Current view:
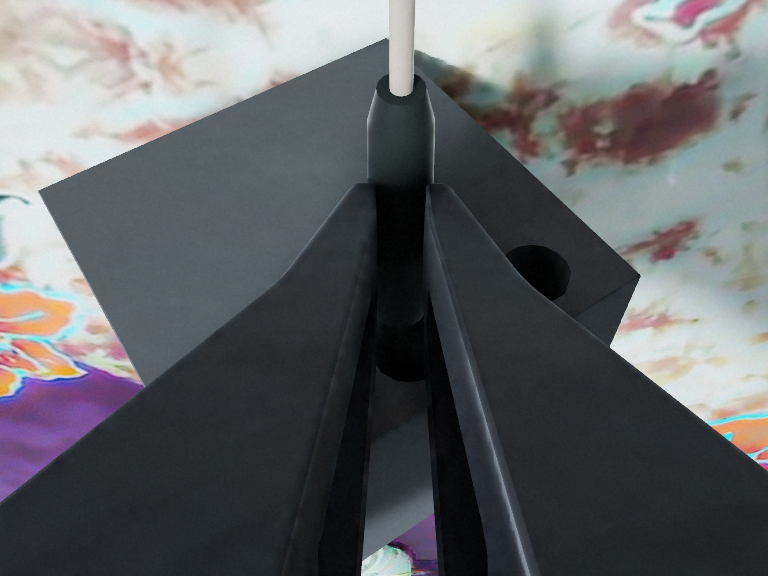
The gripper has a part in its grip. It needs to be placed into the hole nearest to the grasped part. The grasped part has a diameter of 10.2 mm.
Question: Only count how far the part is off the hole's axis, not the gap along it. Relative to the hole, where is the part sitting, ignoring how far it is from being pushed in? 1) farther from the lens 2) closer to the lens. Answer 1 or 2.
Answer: 1
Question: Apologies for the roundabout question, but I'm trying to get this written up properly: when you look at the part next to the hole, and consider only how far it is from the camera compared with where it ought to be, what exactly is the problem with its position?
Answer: It's too far from the camera
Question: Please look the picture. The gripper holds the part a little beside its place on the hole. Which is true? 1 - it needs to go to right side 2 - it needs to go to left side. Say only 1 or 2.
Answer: 1
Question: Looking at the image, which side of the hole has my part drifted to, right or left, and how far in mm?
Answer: Left, 1.7 mm
